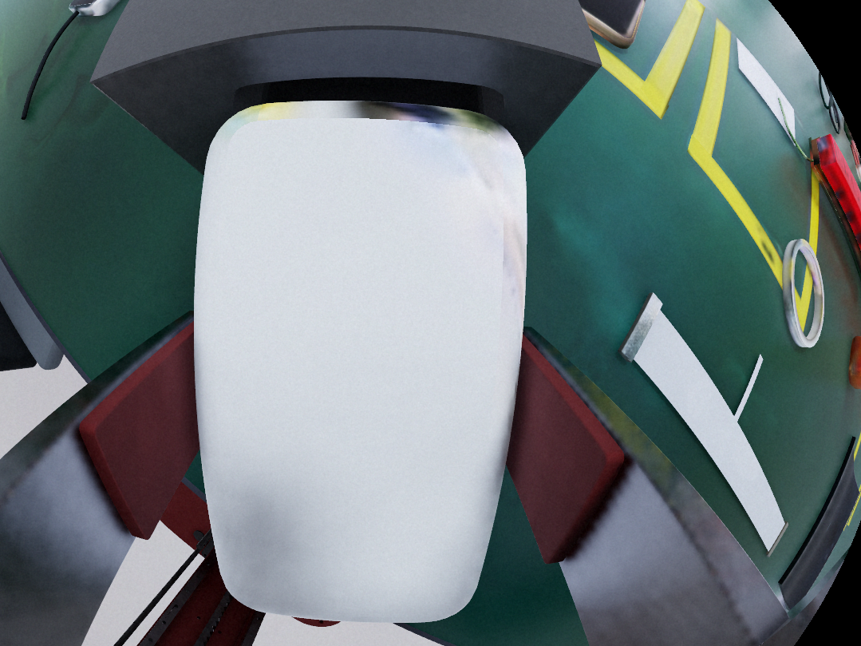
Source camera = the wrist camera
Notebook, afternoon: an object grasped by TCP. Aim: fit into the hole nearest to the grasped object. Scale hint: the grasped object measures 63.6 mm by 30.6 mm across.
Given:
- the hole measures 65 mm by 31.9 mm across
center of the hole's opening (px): (367, 115)
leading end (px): (367, 123)
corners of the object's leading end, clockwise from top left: (238, 100), (498, 109), (467, 154), (269, 146)
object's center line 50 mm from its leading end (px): (356, 349)
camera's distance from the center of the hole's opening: 9.6 cm
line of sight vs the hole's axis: 56°
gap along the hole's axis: 7.9 mm
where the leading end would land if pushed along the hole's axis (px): (369, 96)
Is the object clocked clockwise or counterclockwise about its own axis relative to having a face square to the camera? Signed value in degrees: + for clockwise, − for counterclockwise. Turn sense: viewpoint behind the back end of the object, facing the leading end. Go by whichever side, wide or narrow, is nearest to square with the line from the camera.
-2
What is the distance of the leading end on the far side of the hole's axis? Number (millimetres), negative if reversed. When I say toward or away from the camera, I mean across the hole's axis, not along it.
-8.4
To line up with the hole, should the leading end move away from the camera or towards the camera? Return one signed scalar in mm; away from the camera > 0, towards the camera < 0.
8.4
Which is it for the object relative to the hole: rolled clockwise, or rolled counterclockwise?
clockwise
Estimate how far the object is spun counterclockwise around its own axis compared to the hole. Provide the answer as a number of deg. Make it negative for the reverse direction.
-2
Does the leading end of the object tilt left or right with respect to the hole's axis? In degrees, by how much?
0°
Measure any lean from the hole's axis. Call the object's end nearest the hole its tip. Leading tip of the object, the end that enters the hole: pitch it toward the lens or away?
Away
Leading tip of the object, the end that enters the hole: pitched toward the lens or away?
Toward the lens
